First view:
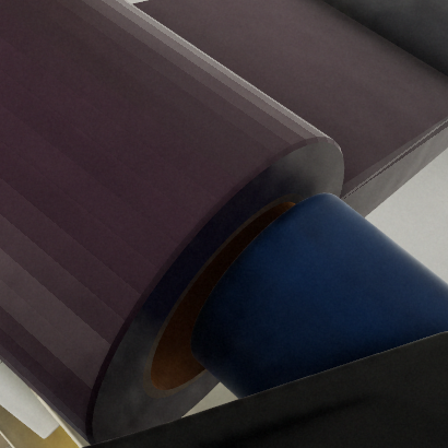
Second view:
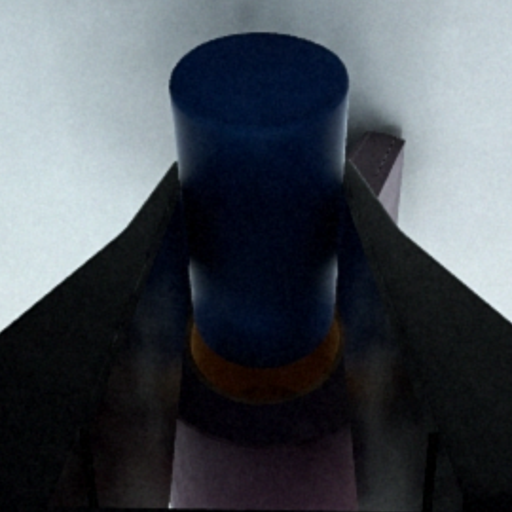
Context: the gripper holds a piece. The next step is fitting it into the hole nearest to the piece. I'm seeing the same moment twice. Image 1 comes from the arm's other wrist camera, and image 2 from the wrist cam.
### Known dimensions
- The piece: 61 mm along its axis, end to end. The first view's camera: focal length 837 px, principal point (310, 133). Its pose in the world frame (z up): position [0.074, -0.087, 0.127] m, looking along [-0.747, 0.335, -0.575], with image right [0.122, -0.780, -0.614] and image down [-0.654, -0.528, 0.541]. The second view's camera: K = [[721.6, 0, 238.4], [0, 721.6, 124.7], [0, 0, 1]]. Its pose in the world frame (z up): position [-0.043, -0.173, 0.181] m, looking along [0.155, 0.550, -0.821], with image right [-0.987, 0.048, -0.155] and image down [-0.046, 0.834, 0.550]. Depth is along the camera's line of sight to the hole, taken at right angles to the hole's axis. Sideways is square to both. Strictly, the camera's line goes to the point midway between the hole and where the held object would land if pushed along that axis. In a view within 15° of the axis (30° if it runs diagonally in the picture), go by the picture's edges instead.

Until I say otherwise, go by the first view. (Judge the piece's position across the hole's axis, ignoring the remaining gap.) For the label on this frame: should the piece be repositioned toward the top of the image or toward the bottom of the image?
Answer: Bottom

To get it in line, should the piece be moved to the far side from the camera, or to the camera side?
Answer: To the camera side, 1.6 mm.

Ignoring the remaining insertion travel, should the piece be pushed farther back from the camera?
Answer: No.

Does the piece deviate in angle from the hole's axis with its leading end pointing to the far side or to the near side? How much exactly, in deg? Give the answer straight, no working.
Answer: 0°

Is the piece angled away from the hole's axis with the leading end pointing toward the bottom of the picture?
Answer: no

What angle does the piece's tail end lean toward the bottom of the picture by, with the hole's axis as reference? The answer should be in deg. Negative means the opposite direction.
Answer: 4
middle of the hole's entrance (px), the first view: (232, 297)
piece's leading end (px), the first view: (264, 273)
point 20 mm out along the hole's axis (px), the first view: (349, 389)
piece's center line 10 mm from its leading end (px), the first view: (318, 320)
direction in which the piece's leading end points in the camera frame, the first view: [-0.74, -0.58, 0.35]
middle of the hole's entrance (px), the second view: (265, 335)
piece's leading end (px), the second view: (264, 311)
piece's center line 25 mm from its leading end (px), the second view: (262, 229)
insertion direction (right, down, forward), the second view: [0.05, 0.83, 0.55]
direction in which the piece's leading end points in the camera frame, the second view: [0.03, 0.80, 0.60]
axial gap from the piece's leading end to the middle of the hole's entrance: 1.1 mm
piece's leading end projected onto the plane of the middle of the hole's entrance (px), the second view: (264, 315)
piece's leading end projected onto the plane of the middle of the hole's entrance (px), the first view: (258, 269)

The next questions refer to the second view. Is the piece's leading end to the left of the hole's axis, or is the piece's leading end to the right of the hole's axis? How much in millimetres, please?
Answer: 0.0 mm

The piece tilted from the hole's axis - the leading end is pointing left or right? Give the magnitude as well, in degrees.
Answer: 1° left
